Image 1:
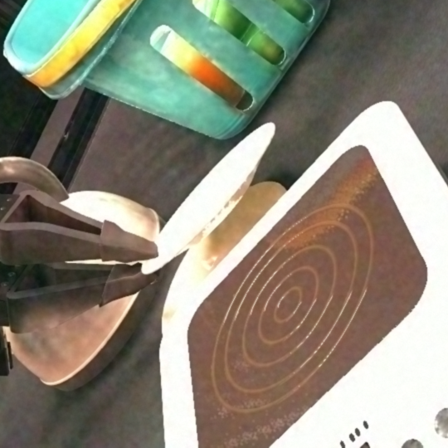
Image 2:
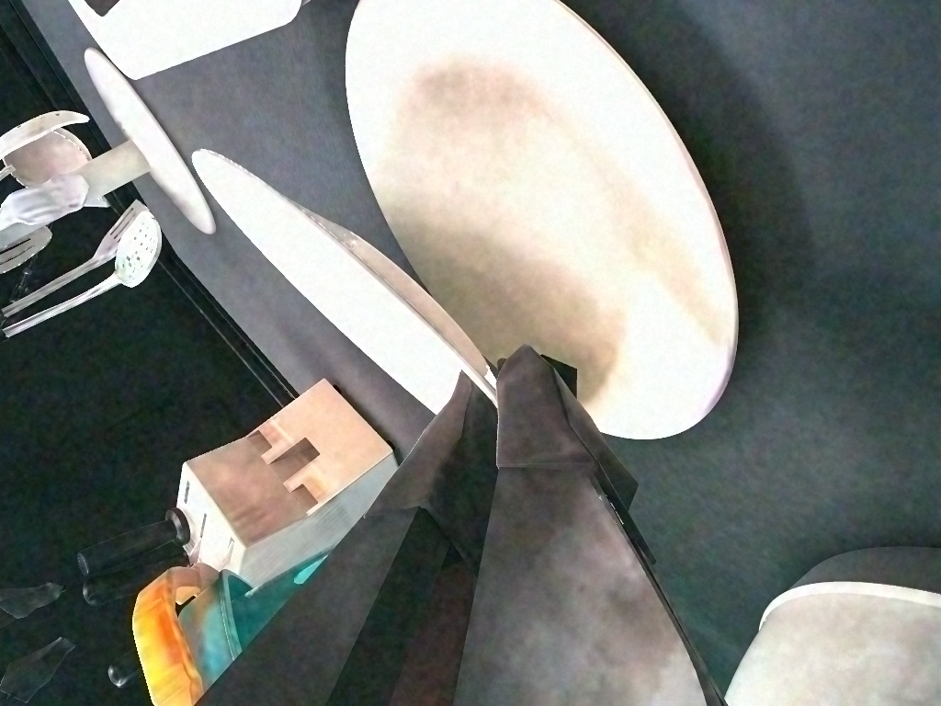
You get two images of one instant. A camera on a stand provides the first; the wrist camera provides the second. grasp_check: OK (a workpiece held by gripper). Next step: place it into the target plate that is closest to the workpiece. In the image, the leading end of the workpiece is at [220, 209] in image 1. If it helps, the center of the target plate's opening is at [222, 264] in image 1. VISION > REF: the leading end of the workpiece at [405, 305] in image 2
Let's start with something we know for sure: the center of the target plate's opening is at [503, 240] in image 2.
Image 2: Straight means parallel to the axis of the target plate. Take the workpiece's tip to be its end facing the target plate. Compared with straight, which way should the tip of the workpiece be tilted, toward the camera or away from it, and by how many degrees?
Away from the camera, 8°
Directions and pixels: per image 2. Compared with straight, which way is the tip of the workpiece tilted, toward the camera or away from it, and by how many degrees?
Toward the camera, 8°
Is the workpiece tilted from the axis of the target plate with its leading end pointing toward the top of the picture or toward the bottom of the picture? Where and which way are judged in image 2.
Up
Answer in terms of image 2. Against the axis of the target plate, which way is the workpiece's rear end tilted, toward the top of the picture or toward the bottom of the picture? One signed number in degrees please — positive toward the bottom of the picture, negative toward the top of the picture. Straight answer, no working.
11
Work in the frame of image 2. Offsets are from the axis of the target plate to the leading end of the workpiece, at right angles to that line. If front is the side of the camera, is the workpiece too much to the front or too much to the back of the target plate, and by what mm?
Too much to the back, 22.1 mm.
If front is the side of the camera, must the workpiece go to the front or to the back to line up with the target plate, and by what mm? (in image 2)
To the front, 22.1 mm.
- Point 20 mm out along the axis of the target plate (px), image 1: [191, 243]
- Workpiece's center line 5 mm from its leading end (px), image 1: [213, 202]
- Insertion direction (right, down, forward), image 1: [0.80, 0.55, 0.24]
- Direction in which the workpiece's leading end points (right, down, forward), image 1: [0.75, 0.66, 0.04]
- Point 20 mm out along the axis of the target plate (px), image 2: [424, 297]
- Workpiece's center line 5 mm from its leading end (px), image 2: [389, 322]
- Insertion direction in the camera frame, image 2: [0.73, -0.58, 0.35]
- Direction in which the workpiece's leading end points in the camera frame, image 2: [0.65, -0.73, 0.19]
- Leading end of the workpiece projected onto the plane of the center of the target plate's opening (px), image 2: [462, 265]
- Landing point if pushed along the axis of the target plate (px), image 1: [246, 226]
